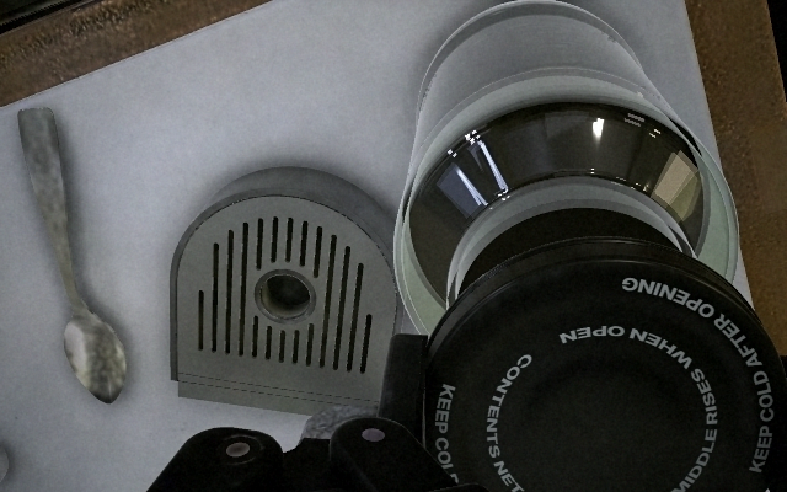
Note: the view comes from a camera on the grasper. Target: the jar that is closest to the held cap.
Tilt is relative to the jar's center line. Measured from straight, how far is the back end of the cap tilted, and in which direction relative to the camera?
6°, toward the camera
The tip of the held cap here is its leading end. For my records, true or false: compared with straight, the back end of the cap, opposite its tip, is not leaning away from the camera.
True
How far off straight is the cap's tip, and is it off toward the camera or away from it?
6°, away from the camera
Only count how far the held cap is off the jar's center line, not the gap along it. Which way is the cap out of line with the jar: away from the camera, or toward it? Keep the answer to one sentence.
It is out of line toward the camera.
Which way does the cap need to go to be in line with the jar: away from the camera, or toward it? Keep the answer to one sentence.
It needs to go away from the camera.
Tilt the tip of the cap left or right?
Right
